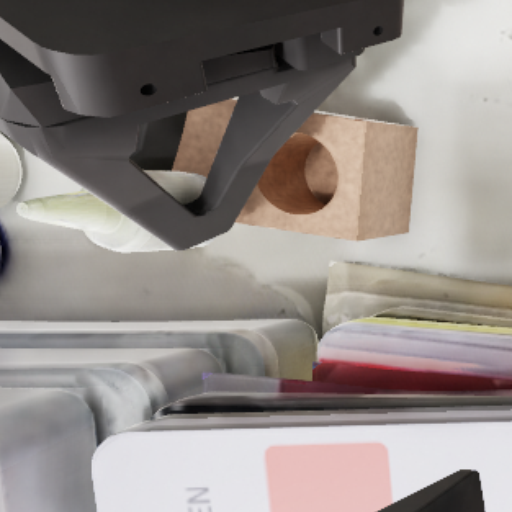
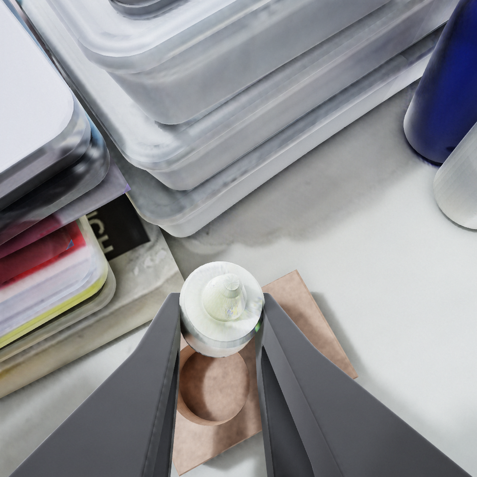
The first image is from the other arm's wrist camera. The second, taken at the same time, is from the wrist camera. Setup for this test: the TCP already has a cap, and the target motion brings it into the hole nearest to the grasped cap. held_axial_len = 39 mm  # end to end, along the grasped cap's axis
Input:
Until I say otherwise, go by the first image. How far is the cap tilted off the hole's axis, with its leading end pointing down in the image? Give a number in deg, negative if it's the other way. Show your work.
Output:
Leading end at (193, 210)
30 mm back along its center line: (70, 212)
If it were straight, that would be at (90, 216)
The difference has a component of 5.0 px up in the image
At about 3.91 px/mm, that's 5.0 / 3.91 = 1.3 mm
Its tail end leans asin(1.3 / 30) = 2° that way, so its leading end points down in the image
Final answer: 2
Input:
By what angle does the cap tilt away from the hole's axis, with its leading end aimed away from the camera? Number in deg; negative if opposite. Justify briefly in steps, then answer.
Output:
If it were straight, the cap would be seen about 41° from end-on
It's seen about 50° from end-on
Its tail end leans 50 - 41 = 9° away from the camera, so its leading end points toward the camera
Final answer: -9
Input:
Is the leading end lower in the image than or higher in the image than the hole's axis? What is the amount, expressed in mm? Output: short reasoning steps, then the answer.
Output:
Leading end at (193, 210), hole at (296, 173)
Gap along the axis ≈ 24.9 mm
Pushed straight in, it lands at (258, 205)
Its miss has a component of 31.0 px down in the image
Scale that way ≈ 2.95 px/mm
Offset = 31.0 / 2.95 = 10.5 mm
Final answer: 10.5 mm lower
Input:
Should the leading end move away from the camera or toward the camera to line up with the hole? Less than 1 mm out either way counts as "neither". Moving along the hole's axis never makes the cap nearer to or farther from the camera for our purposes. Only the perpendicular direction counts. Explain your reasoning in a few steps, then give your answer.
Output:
Leading end at (193, 210), hole at (296, 173)
Gap along the axis ≈ 24.9 mm
Pushed straight in, it lands at (258, 205)
Its miss has a component of 43.1 px away from the camera
Scale that way ≈ 3.02 px/mm
Offset = 43.1 / 3.02 = 14.3 mm
Final answer: toward
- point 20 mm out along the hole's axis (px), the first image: (249, 173)
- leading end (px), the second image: (216, 319)
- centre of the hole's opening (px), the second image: (208, 381)
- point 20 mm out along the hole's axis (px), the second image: (201, 380)
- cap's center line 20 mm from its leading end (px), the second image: (221, 302)
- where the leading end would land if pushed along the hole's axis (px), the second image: (222, 330)
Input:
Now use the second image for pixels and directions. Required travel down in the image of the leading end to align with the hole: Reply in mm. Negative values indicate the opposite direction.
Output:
17.1
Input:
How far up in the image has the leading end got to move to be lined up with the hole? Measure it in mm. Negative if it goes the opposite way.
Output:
-17.1
